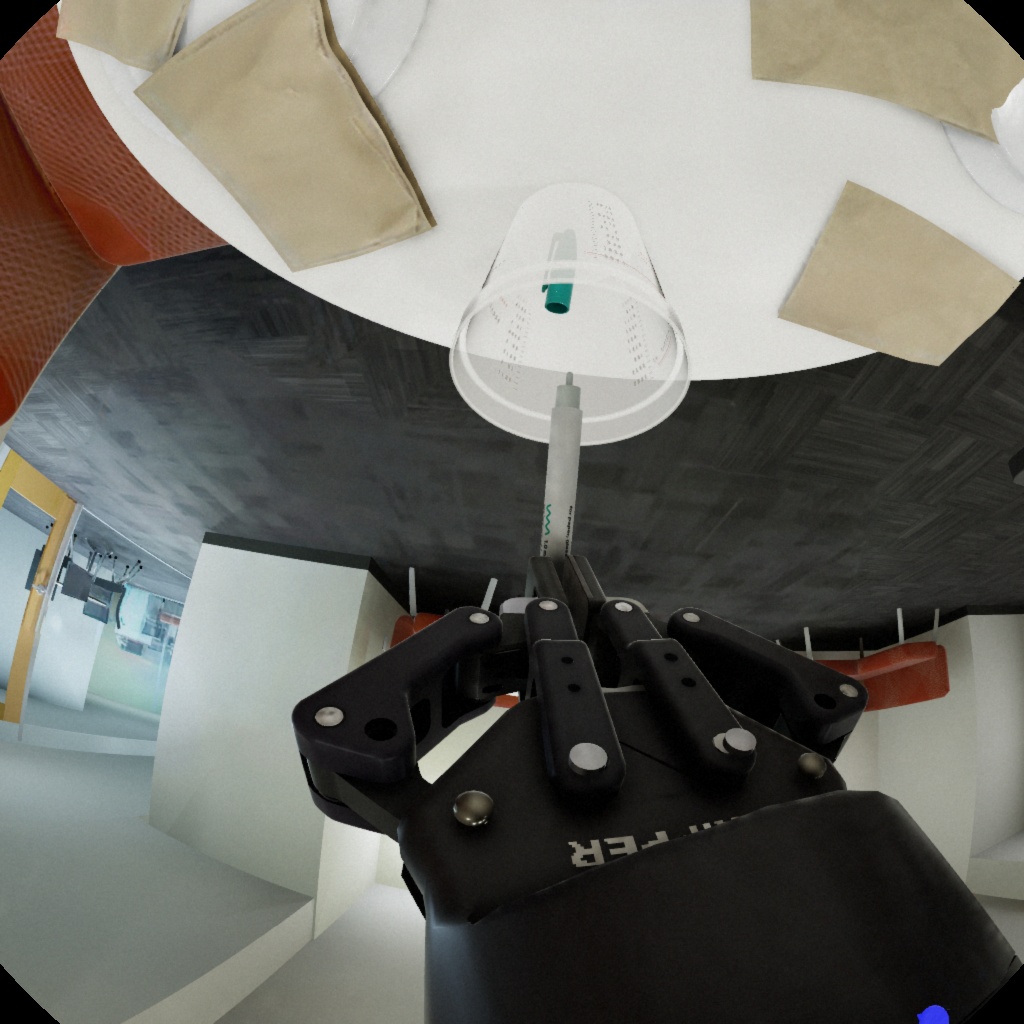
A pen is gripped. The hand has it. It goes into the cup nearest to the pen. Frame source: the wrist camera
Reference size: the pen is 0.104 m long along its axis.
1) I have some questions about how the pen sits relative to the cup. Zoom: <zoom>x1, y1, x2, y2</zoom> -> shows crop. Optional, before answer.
<zoom>460, 200, 860, 600</zoom>
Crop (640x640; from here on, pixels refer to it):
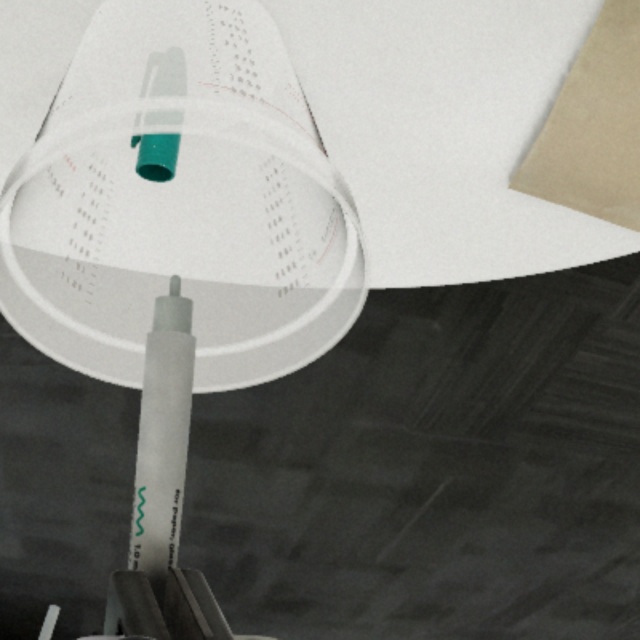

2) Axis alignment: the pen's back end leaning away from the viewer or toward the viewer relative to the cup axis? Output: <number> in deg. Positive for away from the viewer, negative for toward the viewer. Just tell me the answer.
25

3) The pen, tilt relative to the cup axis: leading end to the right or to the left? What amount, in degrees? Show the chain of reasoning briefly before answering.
Leading end at (175, 274)
50 mm back along its center line: (159, 484)
If it were straight, that would be at (166, 457)
The difference has a component of 5.4 px to the left
At about 4.63 px/mm, that's 5.4 / 4.63 = 1.2 mm
Its back end leans asin(1.2 / 50) = 1° that way, so its leading end points to the right
So: right, 1 deg

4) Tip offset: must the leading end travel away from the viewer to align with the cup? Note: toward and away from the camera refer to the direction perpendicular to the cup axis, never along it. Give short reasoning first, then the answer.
Leading end at (175, 274), cup at (175, 285)
Gap along the axis ≈ 0.4 mm
Pushed straight in, it lands at (175, 273)
Its miss has a component of 11.8 px toward the viewer
Scale that way ≈ 2.79 px/mm
Offset = 11.8 / 2.79 = 4.2 mm
So: yes
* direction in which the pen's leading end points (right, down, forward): [0.09, -1.00, 0.00]
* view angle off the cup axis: 48 deg
